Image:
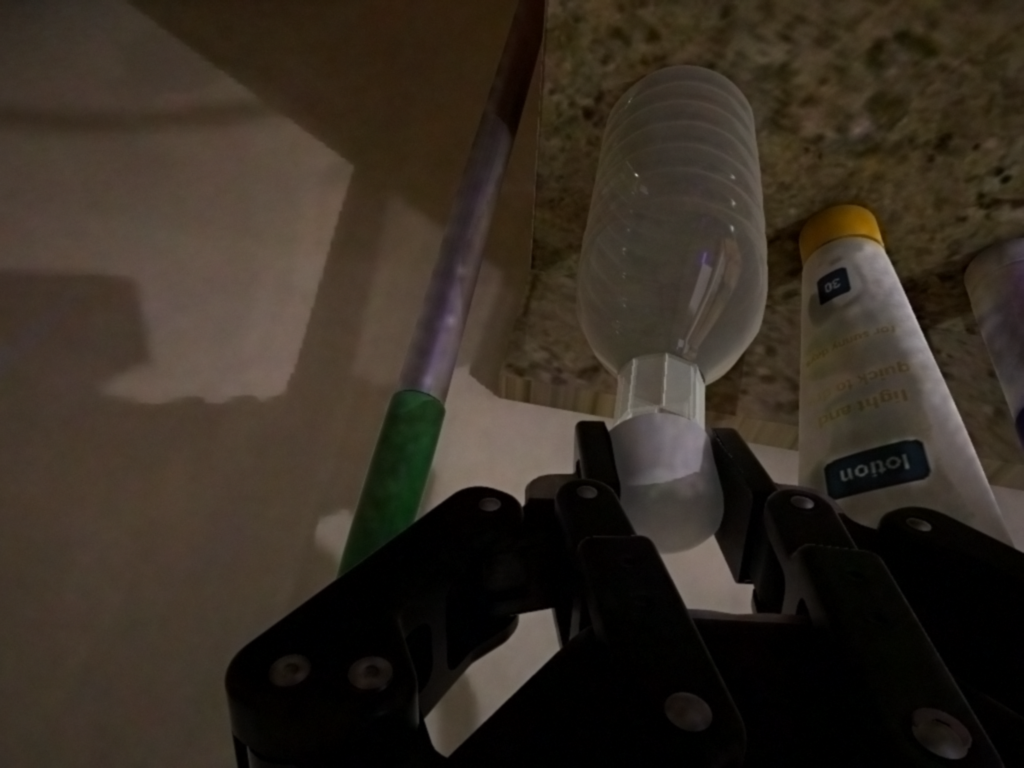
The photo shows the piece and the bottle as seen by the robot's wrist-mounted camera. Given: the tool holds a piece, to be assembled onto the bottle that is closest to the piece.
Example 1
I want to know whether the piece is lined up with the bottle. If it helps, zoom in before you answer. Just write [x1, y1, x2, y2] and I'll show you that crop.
[570, 380, 820, 630]
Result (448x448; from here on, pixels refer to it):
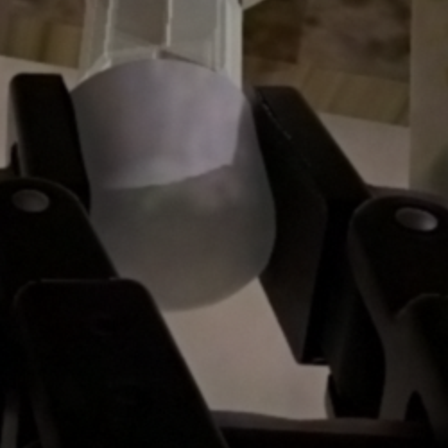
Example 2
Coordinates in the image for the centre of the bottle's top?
(157, 95)
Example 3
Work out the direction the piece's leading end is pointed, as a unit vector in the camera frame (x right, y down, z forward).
[0.05, -0.62, 0.79]
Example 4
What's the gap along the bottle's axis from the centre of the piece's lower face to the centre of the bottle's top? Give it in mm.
6.5 mm
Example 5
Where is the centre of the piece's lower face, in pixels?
(150, 133)
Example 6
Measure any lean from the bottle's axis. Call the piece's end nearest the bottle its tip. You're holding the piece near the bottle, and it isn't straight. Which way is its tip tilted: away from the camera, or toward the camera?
away
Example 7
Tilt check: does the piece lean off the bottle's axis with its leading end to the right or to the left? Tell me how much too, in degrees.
10° left
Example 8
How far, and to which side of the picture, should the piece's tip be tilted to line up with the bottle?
10° to the right
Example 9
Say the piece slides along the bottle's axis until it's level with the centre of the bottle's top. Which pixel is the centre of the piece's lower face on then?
(153, 97)
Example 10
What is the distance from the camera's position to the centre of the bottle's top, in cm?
17.6 cm
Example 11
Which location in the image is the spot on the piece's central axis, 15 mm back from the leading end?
(164, 213)
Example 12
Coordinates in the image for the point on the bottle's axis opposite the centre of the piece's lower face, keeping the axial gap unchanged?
(154, 132)
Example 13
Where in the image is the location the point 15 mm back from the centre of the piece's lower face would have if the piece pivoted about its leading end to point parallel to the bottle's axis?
(143, 224)
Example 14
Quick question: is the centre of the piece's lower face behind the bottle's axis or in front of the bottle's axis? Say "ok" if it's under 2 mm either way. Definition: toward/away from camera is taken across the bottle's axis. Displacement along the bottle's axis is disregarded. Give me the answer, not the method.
ok
